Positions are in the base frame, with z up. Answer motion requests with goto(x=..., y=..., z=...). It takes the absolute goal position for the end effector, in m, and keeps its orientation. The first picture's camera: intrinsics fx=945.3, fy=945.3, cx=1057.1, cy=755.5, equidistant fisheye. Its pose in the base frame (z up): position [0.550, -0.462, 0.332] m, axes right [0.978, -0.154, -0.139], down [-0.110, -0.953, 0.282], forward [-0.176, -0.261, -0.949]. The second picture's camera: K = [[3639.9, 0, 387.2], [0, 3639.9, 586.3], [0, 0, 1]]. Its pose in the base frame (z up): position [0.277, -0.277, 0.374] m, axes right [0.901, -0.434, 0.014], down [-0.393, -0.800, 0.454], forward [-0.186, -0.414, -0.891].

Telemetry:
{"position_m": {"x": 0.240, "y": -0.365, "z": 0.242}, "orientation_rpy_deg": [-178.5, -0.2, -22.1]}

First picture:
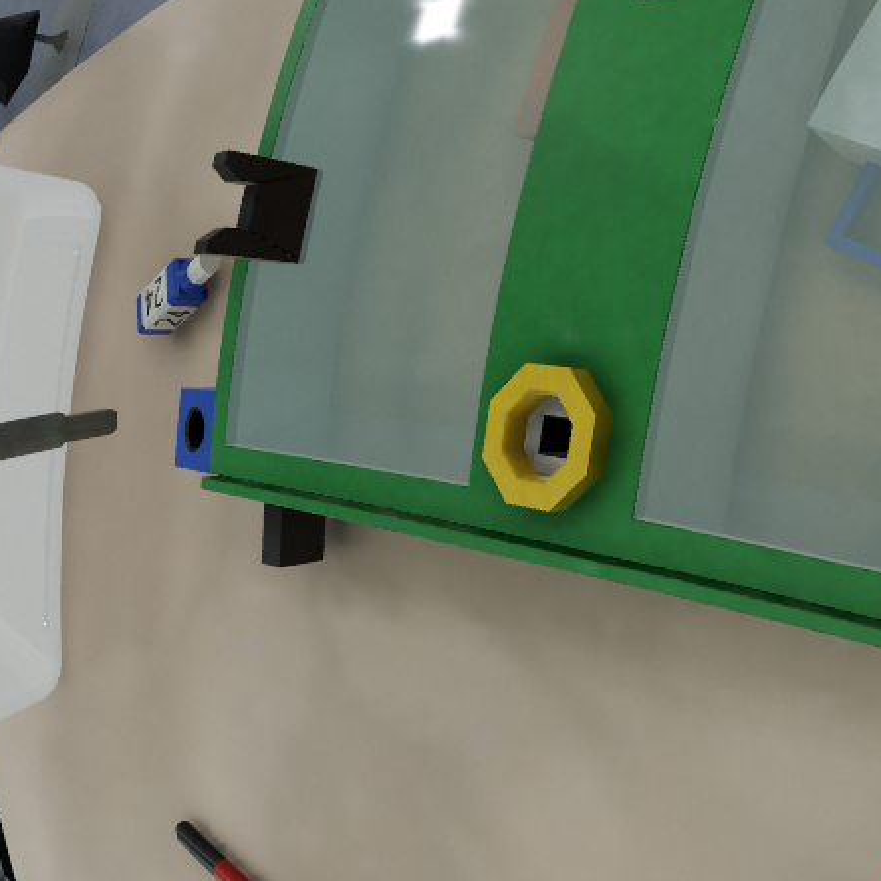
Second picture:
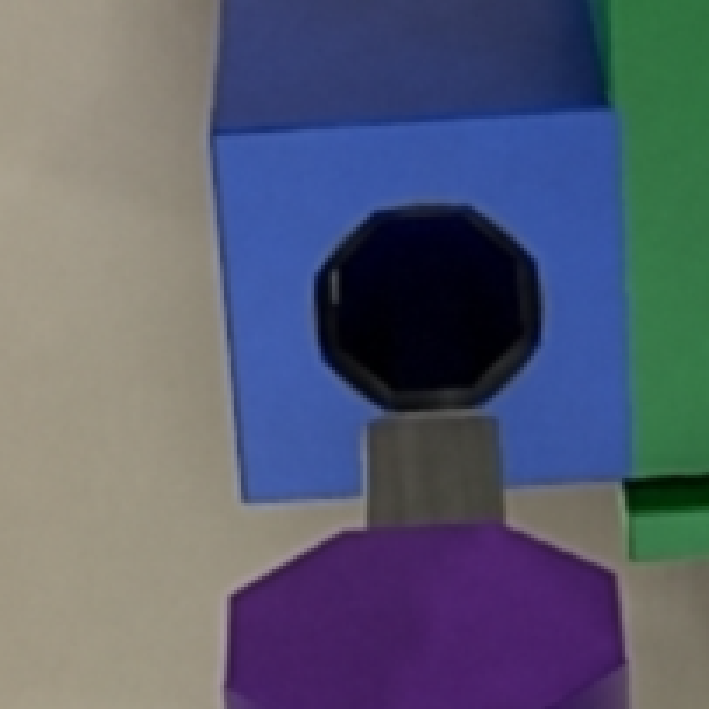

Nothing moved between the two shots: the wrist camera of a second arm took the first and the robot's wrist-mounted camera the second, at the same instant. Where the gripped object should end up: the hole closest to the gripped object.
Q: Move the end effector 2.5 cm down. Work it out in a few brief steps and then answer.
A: Now at {"x": 0.240, "y": -0.365, "z": 0.242}
Move by {"x": 0.000, "y": 0.000, "z": -0.025}
x: 0.240 + 0.000 = 0.240
y: -0.365 + 0.000 = -0.365
z: 0.242 - 0.025 = 0.217
=> goto(x=0.240, y=-0.365, z=0.217)
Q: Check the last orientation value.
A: [-178.5, -0.2, -22.1]
